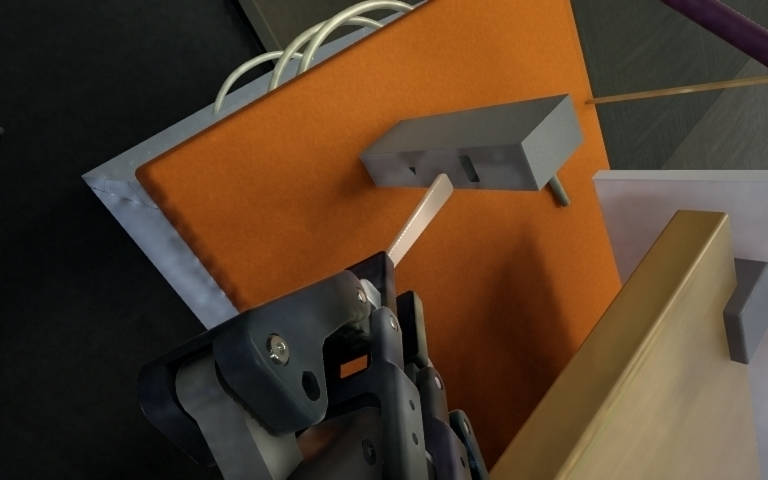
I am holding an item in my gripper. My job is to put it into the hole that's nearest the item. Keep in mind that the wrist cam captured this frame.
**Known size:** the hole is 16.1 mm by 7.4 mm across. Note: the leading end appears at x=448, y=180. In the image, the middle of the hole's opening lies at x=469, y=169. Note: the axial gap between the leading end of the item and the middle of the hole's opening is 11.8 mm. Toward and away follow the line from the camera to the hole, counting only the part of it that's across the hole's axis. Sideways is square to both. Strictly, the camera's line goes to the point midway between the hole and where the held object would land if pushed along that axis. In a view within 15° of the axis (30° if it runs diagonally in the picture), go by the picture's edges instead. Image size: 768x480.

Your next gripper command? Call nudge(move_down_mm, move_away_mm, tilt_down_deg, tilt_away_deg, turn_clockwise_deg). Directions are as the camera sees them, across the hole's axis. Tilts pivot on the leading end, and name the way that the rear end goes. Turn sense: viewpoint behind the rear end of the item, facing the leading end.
nudge(3.3, -3.1, -7, 9, 1)

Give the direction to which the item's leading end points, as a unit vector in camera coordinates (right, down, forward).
[0.51, -0.67, 0.53]

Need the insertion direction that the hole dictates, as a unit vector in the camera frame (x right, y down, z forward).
[0.66, -0.64, 0.40]

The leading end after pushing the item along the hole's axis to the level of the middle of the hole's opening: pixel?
x=461, y=167
